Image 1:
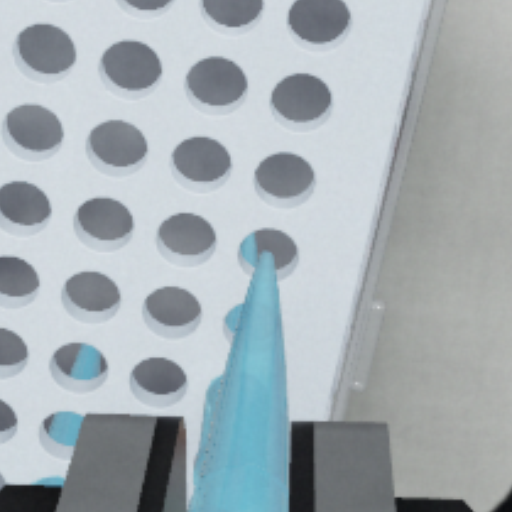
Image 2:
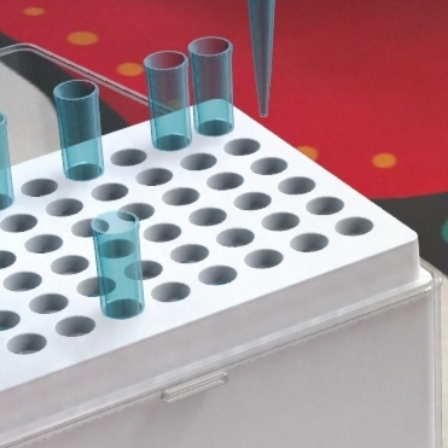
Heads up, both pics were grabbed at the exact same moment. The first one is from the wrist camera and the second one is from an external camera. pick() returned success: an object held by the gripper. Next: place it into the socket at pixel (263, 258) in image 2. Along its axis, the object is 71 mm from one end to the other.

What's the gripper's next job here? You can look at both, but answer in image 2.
Swing the object's back end 2° left and 3° to the near side, pivoting on its leading end. Move the object 1.9 mm left and 3.6 mm to the near side. Then push it straight in.

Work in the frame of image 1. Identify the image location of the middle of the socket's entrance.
(284, 182)

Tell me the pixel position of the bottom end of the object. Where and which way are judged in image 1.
(266, 257)

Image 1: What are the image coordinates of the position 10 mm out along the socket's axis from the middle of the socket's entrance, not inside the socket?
(283, 215)

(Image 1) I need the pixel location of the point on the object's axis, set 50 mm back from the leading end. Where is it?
(243, 499)

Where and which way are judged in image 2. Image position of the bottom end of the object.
(263, 115)

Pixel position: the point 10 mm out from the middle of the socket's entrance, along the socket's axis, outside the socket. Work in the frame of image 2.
(260, 213)

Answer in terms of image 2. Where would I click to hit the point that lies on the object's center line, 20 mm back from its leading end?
(261, 18)

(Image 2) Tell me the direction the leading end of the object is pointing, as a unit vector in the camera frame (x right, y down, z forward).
[0.03, 0.89, 0.46]

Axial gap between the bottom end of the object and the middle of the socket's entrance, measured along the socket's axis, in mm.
29.4 mm

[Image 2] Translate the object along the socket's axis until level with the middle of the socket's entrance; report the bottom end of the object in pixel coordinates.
(272, 248)

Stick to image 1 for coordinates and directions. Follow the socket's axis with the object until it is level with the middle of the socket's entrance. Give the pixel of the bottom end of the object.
(272, 154)
